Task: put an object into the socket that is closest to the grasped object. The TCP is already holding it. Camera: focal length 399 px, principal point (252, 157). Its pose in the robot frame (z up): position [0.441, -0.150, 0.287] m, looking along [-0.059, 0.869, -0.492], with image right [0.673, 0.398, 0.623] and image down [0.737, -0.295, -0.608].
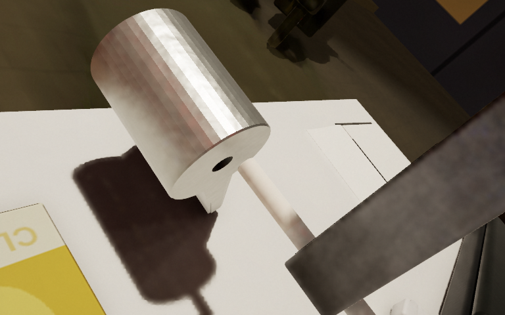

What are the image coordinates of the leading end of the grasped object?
(245, 163)
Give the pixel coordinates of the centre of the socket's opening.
(222, 164)
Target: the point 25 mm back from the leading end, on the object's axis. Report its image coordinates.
(291, 223)
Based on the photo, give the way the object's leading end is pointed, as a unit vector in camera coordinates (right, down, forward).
[-0.59, -0.76, 0.27]
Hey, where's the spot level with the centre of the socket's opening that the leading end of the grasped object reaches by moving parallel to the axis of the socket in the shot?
(235, 150)
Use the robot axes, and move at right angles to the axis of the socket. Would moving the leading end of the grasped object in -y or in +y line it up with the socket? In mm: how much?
0.1 mm +y
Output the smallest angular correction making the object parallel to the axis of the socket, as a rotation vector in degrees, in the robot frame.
[0, 2, 0]
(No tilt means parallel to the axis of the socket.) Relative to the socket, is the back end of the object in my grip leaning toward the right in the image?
Yes
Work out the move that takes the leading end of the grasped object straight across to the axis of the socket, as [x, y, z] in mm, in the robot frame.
[0.0, 0.1, -7.6]
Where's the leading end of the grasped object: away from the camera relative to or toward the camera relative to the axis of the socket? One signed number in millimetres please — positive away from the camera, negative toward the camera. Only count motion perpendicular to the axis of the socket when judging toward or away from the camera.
-4.3
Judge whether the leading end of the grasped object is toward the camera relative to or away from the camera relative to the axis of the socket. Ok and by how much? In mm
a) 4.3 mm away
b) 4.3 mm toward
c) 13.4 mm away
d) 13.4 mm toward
b
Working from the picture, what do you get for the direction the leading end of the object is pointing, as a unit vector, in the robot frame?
[-0.97, 0.22, -0.04]
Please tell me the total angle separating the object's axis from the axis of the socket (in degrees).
2.3
